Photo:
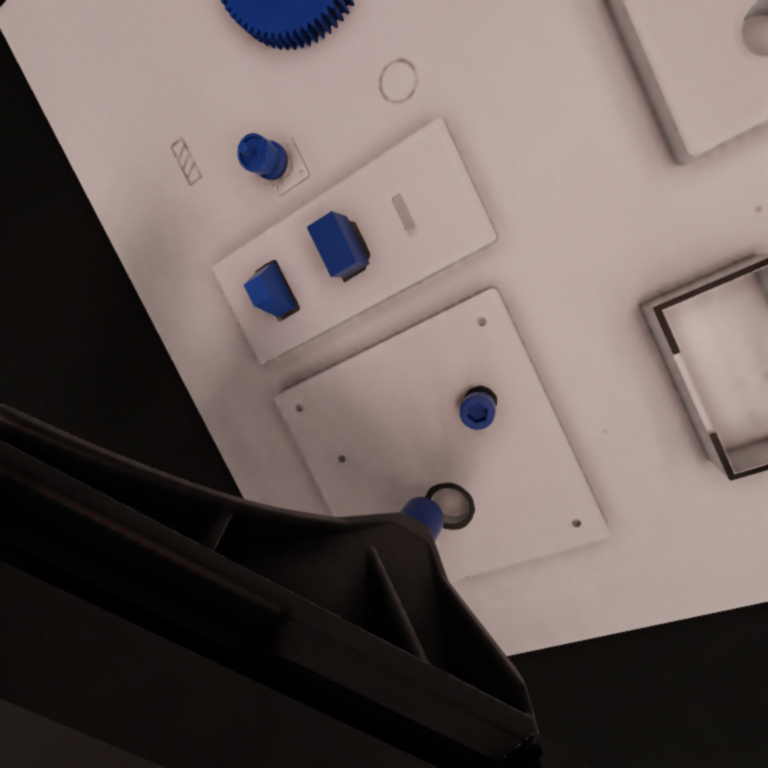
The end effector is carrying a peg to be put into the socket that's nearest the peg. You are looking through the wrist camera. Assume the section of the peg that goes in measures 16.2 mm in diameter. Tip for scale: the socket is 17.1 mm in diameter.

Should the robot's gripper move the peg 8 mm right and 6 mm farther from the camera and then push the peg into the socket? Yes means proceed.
No. Tilt the peg's rear end 4° right and 3° farther from the camera, pivoting on its leading end. Then make that move, and push it straight in.
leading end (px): x=423, y=517
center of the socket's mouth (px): x=449, y=506
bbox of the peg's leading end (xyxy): [402, 496, 444, 537]
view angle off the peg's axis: 27°
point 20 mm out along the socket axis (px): x=441, y=529
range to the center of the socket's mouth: 21.4 cm
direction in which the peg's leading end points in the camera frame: [0.33, -0.12, 0.94]
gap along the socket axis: 28 mm
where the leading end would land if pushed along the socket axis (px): x=436, y=487
